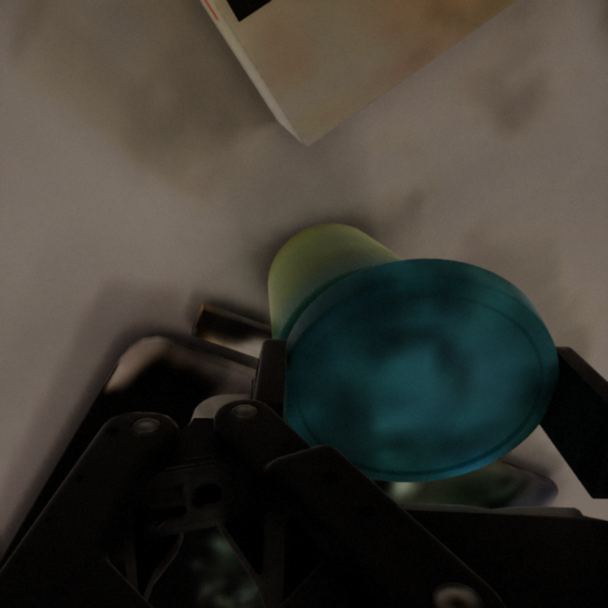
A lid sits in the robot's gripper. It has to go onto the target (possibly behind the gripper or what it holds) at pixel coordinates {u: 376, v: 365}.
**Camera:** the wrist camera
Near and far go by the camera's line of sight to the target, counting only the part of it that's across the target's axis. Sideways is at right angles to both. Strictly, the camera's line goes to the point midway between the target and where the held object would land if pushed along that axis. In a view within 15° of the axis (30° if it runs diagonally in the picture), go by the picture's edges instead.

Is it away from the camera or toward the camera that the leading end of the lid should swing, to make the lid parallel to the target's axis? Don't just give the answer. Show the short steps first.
If it were straight, the lid would be seen about 37° from end-on
It's seen about 42° from end-on
Its tail end leans 42 - 37 = 5° away from the camera, so its leading end points toward the camera
Final answer: away

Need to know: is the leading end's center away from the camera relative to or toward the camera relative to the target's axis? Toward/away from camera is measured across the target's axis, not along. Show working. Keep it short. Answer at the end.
Leading end at [412, 370], target at [376, 365]
Gap along the axis ≈ 24.0 mm
Pushed straight on, it lands at [386, 331]
Its miss has a component of 23.9 px toward the camera
Scale that way ≈ 2.67 px/mm
Offset = 23.9 / 2.67 = 9.0 mm
Final answer: toward

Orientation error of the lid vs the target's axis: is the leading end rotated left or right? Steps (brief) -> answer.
Leading end at [412, 370]
10 mm back along its center line: [418, 396]
If it were straight, that would be at [426, 389]
The difference has a component of 10.0 px left
At about 3.86 px/mm, that's 10.0 / 3.86 = 2.6 mm
Its tail end leans asin(2.6 / 10) = 15° that way, so its leading end points right
Final answer: right
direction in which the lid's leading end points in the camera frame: [0.01, -0.57, 0.82]
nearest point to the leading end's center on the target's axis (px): [401, 407]
